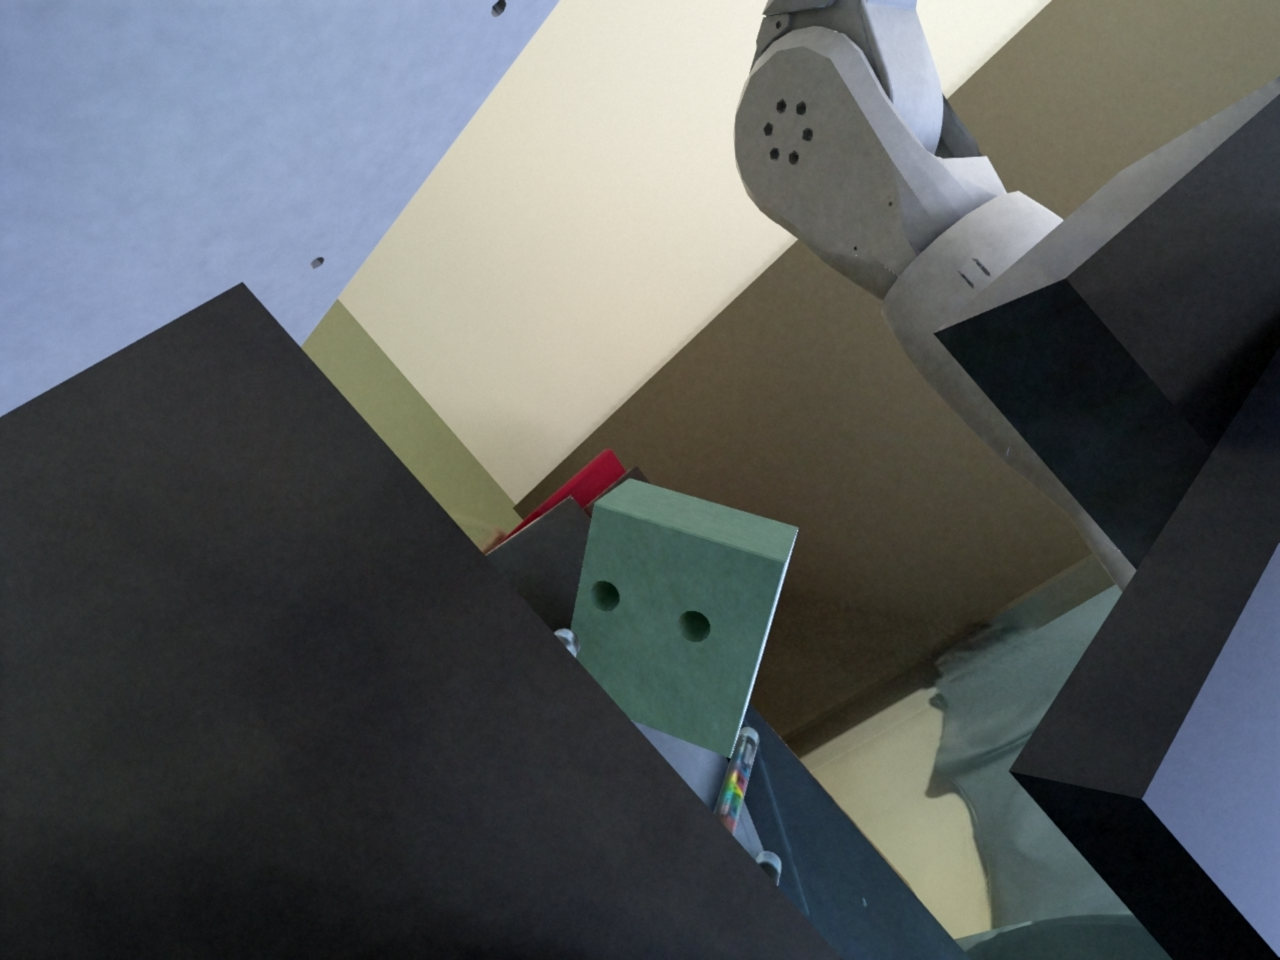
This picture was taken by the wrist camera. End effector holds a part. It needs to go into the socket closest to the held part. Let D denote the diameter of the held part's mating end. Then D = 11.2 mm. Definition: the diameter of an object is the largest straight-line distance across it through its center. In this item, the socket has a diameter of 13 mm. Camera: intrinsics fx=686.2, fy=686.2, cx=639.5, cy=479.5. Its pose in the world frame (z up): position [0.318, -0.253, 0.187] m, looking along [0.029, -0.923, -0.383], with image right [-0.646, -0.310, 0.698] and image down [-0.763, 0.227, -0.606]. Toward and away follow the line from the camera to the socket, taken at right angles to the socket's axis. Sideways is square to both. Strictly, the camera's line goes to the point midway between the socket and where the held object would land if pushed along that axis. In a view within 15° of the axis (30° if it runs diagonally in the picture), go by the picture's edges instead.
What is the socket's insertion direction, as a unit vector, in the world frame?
[0.00, -1.00, 0.00]
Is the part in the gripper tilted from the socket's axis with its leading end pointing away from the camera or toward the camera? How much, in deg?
15 deg away
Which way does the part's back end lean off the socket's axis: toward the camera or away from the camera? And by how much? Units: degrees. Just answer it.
15 deg toward
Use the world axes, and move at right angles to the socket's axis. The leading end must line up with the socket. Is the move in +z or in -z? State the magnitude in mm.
7 mm +z
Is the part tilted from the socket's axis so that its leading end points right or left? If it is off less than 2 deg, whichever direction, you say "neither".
Left
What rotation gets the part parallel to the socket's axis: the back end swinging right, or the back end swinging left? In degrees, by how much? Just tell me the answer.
5 deg left
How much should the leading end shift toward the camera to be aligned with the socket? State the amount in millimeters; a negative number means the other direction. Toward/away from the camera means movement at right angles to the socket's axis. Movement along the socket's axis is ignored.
7
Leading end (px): (565, 643)
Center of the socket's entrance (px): (604, 596)
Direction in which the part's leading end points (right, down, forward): [0.08, -0.10, 0.99]
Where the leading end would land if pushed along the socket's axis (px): (595, 609)
